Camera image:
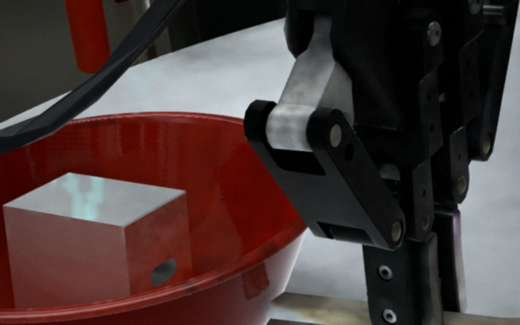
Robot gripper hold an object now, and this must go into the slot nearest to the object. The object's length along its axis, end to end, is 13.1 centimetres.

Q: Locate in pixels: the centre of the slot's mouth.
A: (163, 272)
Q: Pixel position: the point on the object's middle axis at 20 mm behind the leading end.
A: (328, 310)
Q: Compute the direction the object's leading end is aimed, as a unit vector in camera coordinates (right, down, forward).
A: [-0.84, -0.04, 0.54]
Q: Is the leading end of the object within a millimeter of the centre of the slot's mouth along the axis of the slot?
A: no
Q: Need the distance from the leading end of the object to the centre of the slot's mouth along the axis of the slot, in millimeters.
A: 44.5
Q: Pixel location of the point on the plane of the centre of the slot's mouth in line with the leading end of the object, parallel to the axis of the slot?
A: (161, 282)
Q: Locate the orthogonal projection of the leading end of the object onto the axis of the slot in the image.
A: (276, 293)
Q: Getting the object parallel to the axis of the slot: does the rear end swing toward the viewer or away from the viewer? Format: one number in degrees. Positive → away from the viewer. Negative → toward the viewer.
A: 2.4
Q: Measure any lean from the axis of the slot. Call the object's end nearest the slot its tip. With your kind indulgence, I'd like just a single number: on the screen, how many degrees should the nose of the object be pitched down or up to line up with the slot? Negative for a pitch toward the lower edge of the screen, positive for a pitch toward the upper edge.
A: +4.0°
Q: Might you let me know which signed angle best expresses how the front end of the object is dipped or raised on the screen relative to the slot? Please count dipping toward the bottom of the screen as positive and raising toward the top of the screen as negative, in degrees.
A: +4.0°
